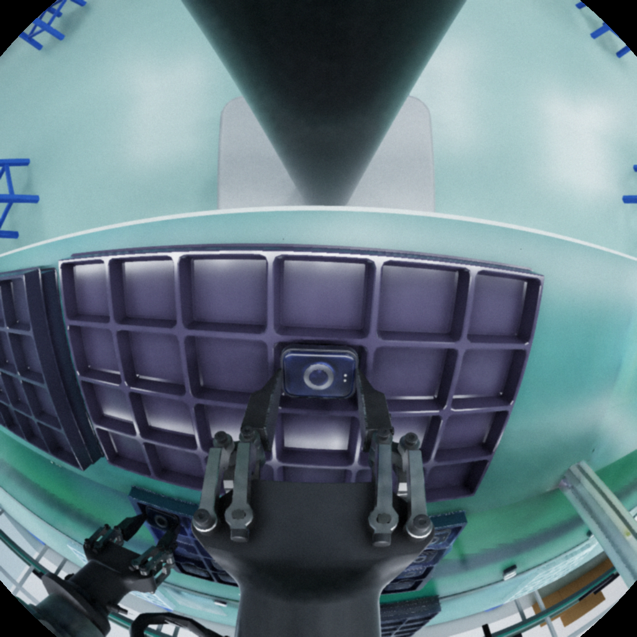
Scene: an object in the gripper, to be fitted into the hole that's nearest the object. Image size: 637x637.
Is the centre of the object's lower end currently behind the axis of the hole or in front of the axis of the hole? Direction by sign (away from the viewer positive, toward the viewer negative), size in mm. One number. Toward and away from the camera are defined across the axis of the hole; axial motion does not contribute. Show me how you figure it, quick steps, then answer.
Leading end at (319, 369), hole at (319, 379)
Gap along the axis ≈ 9.5 mm
Pushed straight in, it lands at (319, 364)
Its miss has a component of 15.1 px toward the viewer
Scale that way ≈ 1.23 px/mm
Offset = 15.1 / 1.23 = 12.3 mm
Answer: -12.3

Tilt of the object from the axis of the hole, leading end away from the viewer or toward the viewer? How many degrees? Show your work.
If it were straight, the object would be seen about 25° from end-on
It's seen about 29° from end-on
Its tail end leans 29 - 25 = 4° away from the viewer, so its leading end points toward the viewer
Answer: Toward, 4 deg

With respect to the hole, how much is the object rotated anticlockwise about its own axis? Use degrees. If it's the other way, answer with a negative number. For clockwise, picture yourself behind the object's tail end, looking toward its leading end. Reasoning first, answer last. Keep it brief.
Across its leading end, its midline runs from (282, 368) to (356, 371)
Matched to the hole, that would run from (282, 367) to (356, 371)
So it's rolled about 1° anticlockwise
Answer: 1

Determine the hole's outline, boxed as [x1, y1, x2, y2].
[272, 341, 368, 412]

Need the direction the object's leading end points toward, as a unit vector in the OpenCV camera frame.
[0.03, -0.32, 0.95]

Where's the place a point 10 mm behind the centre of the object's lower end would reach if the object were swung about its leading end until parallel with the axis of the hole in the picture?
(318, 376)
